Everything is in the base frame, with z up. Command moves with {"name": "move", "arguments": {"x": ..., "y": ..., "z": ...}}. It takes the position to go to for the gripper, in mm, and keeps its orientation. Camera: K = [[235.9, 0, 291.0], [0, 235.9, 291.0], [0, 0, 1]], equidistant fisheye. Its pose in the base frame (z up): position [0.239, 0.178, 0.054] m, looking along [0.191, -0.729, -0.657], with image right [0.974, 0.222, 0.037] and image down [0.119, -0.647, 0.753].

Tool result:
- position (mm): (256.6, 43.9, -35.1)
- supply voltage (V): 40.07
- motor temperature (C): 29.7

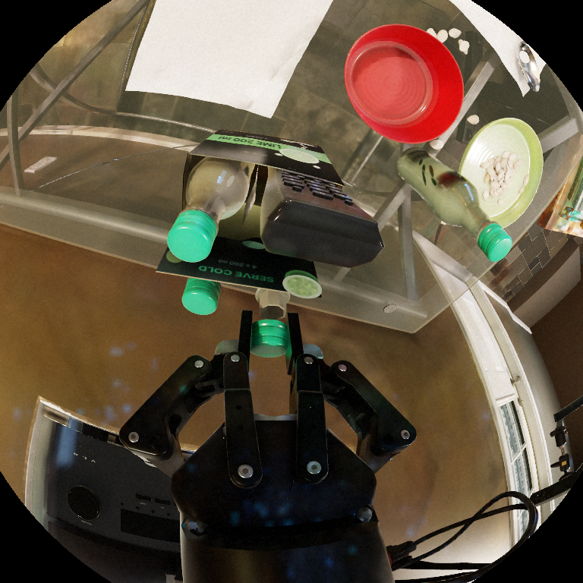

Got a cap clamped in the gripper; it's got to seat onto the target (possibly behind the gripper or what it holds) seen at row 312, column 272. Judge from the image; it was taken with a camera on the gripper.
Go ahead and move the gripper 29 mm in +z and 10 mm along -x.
{"name": "move", "arguments": {"x": 246.6, "y": 43.9, "z": -6.1}}
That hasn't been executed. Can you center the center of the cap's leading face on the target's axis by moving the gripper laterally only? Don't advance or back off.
{"name": "move", "arguments": {"x": 259.1, "y": 43.3, "z": -35.1}}
